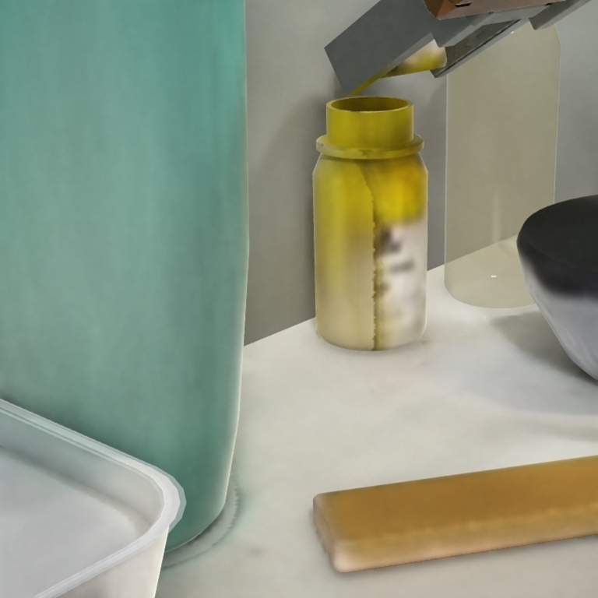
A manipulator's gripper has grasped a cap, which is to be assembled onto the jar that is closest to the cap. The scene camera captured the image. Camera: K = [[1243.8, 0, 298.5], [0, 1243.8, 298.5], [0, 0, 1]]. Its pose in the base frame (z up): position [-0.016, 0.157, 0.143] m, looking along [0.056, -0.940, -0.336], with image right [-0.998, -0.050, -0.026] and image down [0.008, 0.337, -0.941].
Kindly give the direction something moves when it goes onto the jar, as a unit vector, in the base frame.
[0.00, 0.00, -1.00]
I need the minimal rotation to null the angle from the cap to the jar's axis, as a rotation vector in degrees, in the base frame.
[-8, -8, 0]
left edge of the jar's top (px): x=325, y=104
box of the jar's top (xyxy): [326, 96, 413, 112]
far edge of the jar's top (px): x=369, y=95
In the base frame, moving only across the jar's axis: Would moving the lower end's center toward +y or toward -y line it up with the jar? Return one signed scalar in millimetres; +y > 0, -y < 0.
8.8
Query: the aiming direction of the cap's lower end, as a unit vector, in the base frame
[-0.14, 0.13, -0.98]
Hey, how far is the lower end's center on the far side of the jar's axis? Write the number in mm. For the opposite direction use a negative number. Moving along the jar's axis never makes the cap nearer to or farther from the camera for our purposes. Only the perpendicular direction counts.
8.9
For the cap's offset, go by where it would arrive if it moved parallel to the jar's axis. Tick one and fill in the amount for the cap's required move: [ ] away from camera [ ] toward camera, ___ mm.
Toward camera, 8.9 mm
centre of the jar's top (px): x=369, y=104
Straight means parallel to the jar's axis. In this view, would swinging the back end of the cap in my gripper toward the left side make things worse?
Yes
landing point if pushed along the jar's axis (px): x=395, y=98
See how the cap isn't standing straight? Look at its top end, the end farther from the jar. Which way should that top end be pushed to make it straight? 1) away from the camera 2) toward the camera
2
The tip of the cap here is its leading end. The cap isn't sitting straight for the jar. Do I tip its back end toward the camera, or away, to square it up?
Toward
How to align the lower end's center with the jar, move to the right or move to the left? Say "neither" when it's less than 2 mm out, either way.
left
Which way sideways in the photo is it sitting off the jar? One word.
right
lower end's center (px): x=395, y=74
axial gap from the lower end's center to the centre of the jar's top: 7.3 mm
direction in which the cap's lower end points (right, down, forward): [0.16, 0.97, 0.20]
